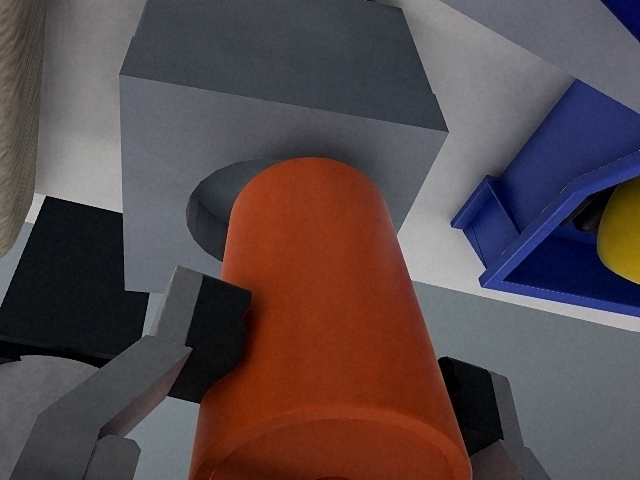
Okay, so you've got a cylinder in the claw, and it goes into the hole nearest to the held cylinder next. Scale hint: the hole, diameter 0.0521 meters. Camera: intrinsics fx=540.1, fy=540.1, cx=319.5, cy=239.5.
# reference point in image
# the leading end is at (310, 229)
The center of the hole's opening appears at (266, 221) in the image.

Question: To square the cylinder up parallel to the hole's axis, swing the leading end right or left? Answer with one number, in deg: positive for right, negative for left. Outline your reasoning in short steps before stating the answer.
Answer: Leading end at (310, 229)
50 mm back along its center line: (319, 346)
If it were straight, that would be at (320, 379)
The difference has a component of 2.0 px left
At about 4.27 px/mm, that's 2.0 / 4.27 = 0.5 mm
Its back end leans asin(0.5 / 50) = 1° that way, so its leading end points right
Answer: -1
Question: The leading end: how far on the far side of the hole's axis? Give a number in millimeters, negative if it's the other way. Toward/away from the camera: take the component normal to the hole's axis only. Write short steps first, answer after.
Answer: Leading end at (310, 229), hole at (266, 221)
Gap along the axis ≈ 13.6 mm
Pushed straight in, it lands at (307, 198)
Its miss has a component of 21.3 px to the near side
Scale that way ≈ 2.19 px/mm
Offset = 21.3 / 2.19 = 9.7 mm
Answer: -9.7
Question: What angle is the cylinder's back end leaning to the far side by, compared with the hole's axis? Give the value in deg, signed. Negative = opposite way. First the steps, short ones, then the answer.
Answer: If it were straight, the cylinder would be seen about 47° from end-on
It's seen about 32° from end-on
Its back end leans 47 - 32 = 15° to the near side, so its leading end points to the far side
Answer: -15
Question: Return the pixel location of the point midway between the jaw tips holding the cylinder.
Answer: (338, 333)
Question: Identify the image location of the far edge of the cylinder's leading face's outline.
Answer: (310, 292)
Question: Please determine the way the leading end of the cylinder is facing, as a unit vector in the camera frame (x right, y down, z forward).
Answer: [-0.06, -0.55, 0.84]
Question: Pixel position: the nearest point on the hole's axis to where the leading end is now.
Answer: (266, 251)
